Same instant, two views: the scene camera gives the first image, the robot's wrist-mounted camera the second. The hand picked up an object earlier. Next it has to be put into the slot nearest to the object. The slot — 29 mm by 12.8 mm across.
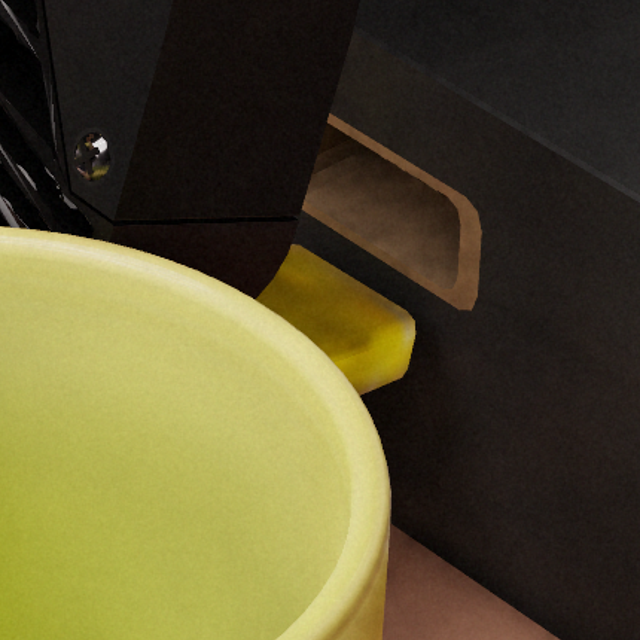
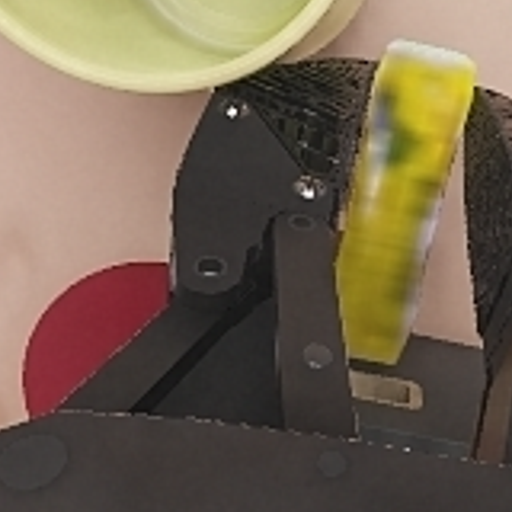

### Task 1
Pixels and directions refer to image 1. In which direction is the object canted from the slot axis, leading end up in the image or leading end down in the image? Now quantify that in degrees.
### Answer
down, 10°
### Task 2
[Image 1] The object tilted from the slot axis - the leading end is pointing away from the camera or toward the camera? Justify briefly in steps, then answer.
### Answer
If it were straight, the object would be seen about 55° from end-on
It's seen about 44° from end-on
Its back end leans 55 - 44 = 11° toward the camera, so its leading end points away from the camera
So: away
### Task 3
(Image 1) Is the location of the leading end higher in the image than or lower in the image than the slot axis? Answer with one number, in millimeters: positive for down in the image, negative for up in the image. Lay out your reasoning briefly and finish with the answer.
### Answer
Leading end at x=351, y=309, slot at x=372, y=197
Gap along the axis ≈ 3.4 mm
Pushed straight in, it lands at x=372, y=298
Its miss has a component of 90.0 px down in the image
Scale that way ≈ 8.5 px/mm
Offset = 90.0 / 8.5 = 10.6 mm
So: 10.6
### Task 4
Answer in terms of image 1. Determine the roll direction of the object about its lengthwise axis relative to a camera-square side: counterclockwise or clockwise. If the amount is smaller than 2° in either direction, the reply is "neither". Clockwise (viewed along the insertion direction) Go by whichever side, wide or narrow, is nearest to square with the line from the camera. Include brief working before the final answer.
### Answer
Across its leading end, its midline runs from x=343, y=341 to x=359, y=276
Square to the camera, that would run from x=359, y=345 to x=343, y=273
So it's rolled about 35° clockwise
So: clockwise
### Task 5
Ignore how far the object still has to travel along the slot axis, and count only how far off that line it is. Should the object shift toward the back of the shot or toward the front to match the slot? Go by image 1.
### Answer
Toward the front
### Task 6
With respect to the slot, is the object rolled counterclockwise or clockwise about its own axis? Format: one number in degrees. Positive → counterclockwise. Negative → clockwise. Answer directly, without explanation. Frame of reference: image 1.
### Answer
1
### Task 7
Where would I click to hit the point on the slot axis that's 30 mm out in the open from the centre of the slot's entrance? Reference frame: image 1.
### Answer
x=179, y=293
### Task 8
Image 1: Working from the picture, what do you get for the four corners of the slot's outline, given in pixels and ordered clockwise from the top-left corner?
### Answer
x=289, y=99, x=462, y=205, x=456, y=297, x=286, y=189
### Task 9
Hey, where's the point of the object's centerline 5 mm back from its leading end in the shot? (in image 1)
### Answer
x=322, y=315
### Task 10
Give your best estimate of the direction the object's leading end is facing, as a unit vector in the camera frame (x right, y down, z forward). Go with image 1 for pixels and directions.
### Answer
[0.70, -0.18, 0.69]
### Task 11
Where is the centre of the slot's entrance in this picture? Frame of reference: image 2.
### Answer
x=359, y=384
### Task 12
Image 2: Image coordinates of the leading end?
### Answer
x=360, y=351
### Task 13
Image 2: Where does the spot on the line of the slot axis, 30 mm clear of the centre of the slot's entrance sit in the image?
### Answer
x=382, y=284
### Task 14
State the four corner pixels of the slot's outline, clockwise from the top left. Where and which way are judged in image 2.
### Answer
x=309, y=364, x=409, y=383, x=410, y=405, x=305, y=384
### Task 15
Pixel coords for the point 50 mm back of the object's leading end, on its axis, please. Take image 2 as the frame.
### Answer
x=395, y=205
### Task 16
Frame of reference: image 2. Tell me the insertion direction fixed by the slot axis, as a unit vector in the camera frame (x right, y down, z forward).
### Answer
[-0.23, 0.95, 0.23]
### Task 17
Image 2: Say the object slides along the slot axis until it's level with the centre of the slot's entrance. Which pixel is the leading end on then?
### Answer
x=358, y=362
